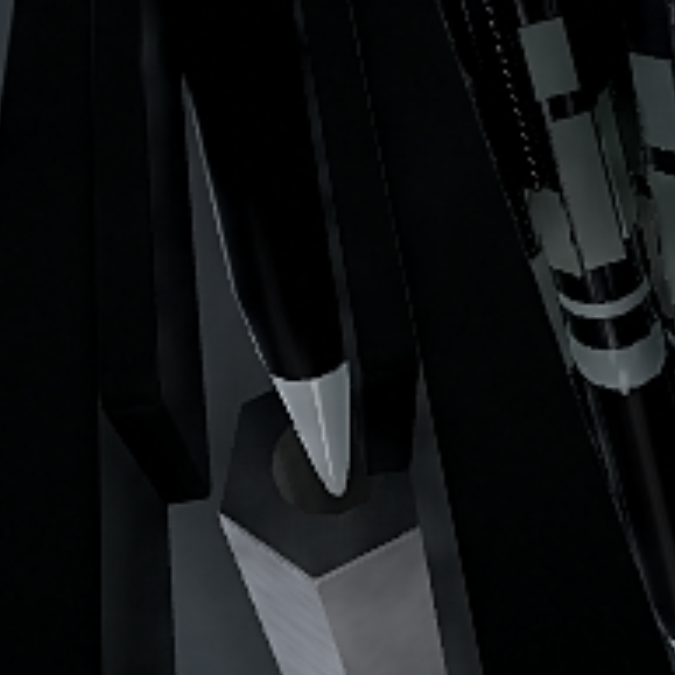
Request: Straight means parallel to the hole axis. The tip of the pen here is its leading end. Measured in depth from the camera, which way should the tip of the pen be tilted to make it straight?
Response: Away from the camera
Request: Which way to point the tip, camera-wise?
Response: Away from the camera.
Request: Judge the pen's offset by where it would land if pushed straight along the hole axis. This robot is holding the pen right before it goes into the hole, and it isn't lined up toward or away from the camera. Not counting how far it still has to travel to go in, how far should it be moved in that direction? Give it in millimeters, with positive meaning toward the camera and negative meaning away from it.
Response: -4.6 mm
